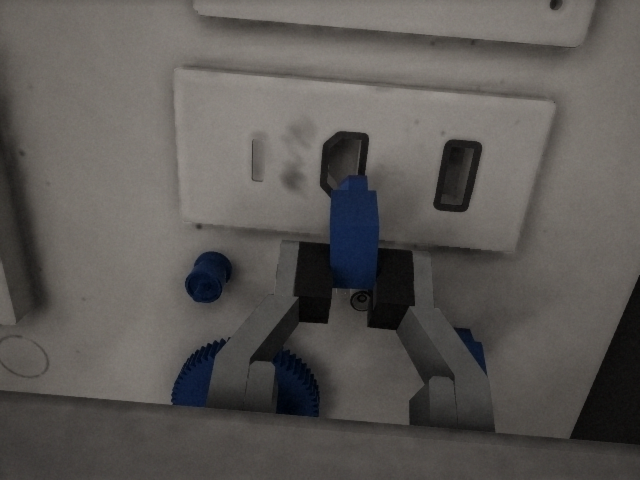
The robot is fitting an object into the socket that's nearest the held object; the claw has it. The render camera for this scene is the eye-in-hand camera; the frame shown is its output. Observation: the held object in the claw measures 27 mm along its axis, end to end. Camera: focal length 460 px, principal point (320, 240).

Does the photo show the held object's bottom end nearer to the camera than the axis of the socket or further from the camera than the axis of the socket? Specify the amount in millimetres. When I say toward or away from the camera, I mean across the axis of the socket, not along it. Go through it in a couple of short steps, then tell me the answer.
Leading end at (352, 200), socket at (343, 167)
Gap along the axis ≈ 14.5 mm
Pushed straight in, it lands at (352, 185)
Its miss has a component of 18.4 px further from the camera
Scale that way ≈ 2.96 px/mm
Offset = 18.4 / 2.96 = 6.2 mm
Answer: 6.2 mm further
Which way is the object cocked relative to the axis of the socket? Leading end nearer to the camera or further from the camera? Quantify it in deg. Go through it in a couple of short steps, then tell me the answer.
If it were straight, the object would be seen about 20° from end-on
It's seen about 33° from end-on
Its tail end leans 33 - 20 = 13° further from the camera, so its leading end points nearer to the camera
Answer: 13 deg nearer
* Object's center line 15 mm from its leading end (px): (352, 231)
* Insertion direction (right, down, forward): [0.05, -0.42, 0.90]
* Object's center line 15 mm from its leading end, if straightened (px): (353, 220)
